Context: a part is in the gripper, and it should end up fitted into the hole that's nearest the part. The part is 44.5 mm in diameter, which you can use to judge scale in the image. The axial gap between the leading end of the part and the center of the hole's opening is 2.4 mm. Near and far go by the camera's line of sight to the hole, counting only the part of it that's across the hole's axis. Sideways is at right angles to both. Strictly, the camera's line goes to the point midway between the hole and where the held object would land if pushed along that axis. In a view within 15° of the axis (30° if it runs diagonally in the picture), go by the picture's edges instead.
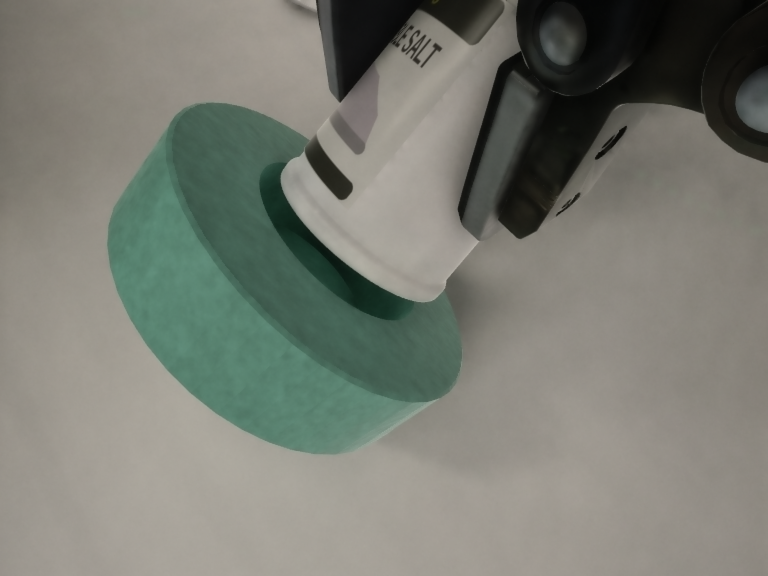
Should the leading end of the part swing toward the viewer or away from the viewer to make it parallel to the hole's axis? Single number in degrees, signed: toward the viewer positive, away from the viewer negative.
-5

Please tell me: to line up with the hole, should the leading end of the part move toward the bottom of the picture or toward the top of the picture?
up

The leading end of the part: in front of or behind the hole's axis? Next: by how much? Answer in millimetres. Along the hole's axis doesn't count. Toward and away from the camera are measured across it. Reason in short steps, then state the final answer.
Leading end at (361, 235), hole at (345, 238)
Gap along the axis ≈ 2.4 mm
Pushed straight in, it lands at (354, 241)
Its miss has a component of 4.1 px away from the viewer
Scale that way ≈ 1.71 px/mm
Offset = 4.1 / 1.71 = 2.4 mm
Final answer: behind, 2.4 mm
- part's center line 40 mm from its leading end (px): (486, 88)
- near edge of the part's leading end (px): (336, 259)
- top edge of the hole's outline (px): (273, 162)
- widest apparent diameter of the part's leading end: 198 px
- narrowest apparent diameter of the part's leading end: 58 px
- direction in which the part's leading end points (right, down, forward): [-0.64, 0.69, 0.34]
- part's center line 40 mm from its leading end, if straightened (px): (501, 102)
